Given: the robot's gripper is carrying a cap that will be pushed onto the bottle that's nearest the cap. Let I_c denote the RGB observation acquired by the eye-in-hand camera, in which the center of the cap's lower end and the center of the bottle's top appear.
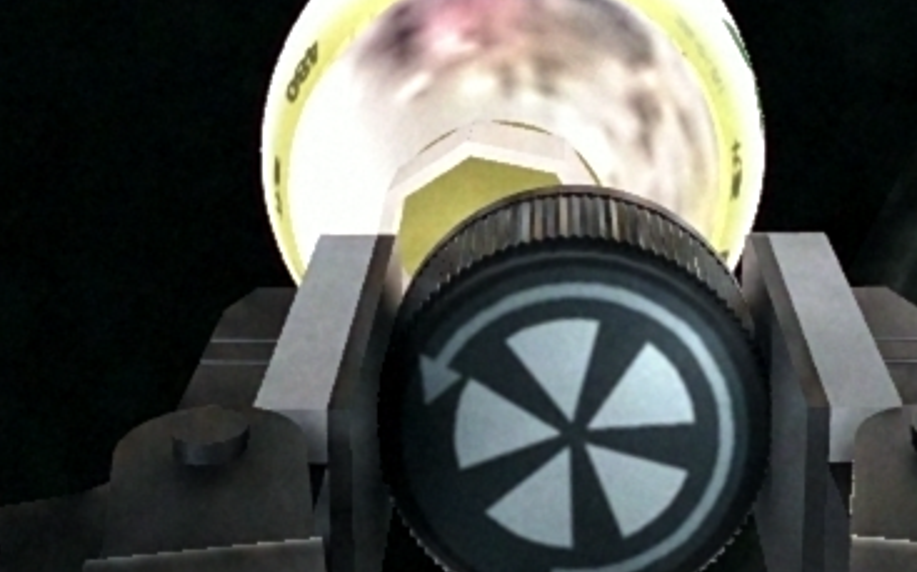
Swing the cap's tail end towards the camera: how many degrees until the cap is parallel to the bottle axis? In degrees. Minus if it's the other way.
2
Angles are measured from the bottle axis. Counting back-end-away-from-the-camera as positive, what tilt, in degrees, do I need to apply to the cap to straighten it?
-2 degrees
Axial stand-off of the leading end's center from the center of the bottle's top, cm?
2.63 cm
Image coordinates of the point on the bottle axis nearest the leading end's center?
(476, 344)
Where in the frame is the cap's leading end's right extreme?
(753, 379)
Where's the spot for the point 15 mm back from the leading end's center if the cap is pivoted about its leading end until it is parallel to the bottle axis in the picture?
(571, 420)
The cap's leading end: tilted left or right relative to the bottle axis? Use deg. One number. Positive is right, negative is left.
-1
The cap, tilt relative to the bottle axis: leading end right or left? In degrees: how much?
left, 1 deg
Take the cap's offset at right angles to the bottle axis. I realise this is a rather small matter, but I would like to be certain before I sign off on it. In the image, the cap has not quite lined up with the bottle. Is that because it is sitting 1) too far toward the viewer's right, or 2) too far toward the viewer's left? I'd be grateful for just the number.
1
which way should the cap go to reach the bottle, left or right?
left
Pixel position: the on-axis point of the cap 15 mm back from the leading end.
(574, 428)
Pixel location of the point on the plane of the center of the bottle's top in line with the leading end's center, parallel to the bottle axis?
(575, 279)
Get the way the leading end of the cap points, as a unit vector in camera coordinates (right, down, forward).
[-0.01, -0.16, 0.99]
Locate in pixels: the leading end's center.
(573, 360)
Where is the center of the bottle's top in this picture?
(492, 264)
